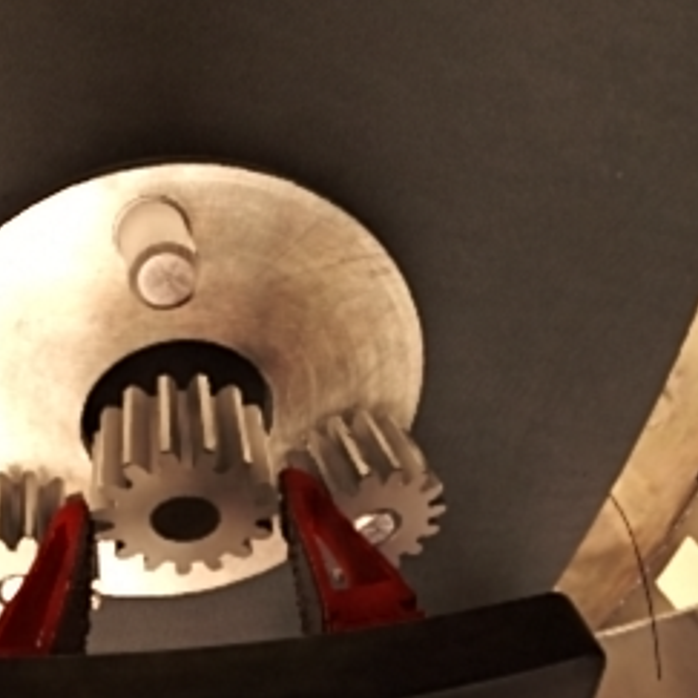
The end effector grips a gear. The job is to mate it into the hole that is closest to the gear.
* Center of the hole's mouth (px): [178, 424]
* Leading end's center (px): [180, 441]
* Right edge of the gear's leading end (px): [265, 427]
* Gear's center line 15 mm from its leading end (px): [183, 485]
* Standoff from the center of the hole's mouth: 9.9 mm
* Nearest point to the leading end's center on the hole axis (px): [184, 448]
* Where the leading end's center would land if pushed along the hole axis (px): [174, 418]

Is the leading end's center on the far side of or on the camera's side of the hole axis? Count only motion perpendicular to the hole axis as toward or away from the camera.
Camera's side

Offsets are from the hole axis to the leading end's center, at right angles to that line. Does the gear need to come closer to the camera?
No.

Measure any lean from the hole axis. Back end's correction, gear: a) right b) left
a

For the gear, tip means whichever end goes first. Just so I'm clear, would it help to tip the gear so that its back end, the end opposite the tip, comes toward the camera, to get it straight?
Yes

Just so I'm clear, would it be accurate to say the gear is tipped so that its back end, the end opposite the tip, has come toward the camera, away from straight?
No
